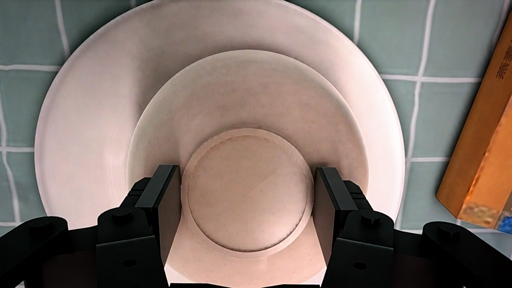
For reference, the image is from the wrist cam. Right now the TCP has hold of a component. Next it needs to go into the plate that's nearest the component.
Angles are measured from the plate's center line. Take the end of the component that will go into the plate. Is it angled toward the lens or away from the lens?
Away from the lens
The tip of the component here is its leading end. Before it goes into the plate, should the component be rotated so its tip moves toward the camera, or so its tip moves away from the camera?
It should be rotated so its tip moves toward the camera.
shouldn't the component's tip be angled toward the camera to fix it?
yes
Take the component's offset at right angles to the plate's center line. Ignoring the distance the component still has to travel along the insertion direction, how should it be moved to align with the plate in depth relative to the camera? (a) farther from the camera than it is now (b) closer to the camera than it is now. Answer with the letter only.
a
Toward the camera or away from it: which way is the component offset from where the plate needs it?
Toward
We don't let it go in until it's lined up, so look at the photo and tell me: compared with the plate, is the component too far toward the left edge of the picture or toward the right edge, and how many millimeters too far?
Toward the right edge, 13 mm
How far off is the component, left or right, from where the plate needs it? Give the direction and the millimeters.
13 mm right
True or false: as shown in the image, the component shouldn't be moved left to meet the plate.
False
